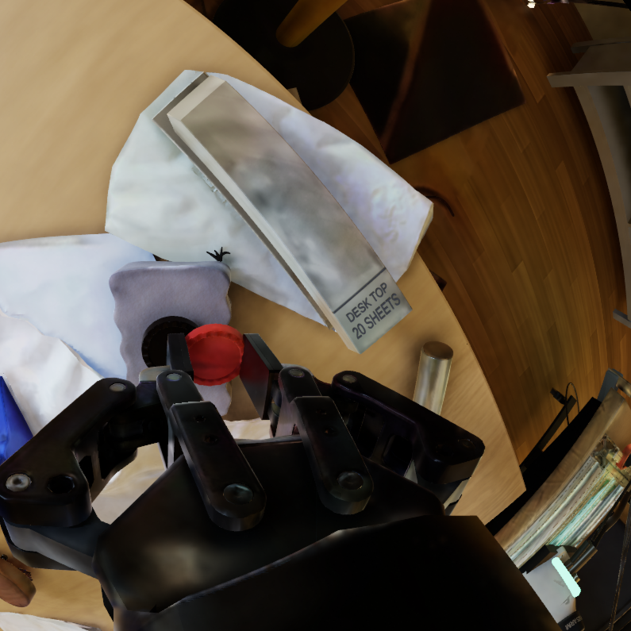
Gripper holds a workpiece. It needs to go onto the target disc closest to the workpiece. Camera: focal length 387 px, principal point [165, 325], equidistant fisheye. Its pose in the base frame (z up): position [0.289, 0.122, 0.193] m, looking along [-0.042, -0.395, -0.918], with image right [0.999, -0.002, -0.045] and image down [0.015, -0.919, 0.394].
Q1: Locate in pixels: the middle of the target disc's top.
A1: [174, 352]

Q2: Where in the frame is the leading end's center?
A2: [212, 351]

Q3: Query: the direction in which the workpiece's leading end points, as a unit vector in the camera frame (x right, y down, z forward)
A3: [-0.06, -0.55, 0.83]

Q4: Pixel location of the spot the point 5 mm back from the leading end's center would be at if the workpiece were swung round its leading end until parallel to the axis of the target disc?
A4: [213, 356]

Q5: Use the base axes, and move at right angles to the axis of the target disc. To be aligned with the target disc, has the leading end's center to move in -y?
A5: yes

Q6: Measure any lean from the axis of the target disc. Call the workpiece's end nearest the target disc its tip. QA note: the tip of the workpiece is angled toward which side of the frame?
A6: Left

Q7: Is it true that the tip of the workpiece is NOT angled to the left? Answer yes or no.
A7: no

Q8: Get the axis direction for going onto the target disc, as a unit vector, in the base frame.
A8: [0.00, 0.00, -1.00]

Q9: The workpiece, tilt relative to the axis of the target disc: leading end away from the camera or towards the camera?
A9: towards

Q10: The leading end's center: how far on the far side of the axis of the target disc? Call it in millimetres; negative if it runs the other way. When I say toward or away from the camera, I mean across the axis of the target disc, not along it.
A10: -2

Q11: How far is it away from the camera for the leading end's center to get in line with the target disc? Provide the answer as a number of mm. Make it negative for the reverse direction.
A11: 2

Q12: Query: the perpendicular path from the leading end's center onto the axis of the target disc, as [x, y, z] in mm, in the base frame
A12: [-17.4, -3.2, 0.0]

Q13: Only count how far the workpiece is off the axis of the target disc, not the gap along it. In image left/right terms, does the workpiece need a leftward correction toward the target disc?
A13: Yes

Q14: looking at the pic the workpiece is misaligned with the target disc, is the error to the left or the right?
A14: to the right

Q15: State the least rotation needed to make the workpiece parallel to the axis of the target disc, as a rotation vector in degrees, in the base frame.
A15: [-10, -6, 0]

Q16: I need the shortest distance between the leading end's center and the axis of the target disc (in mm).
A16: 18

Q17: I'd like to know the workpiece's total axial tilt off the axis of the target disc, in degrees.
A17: 12
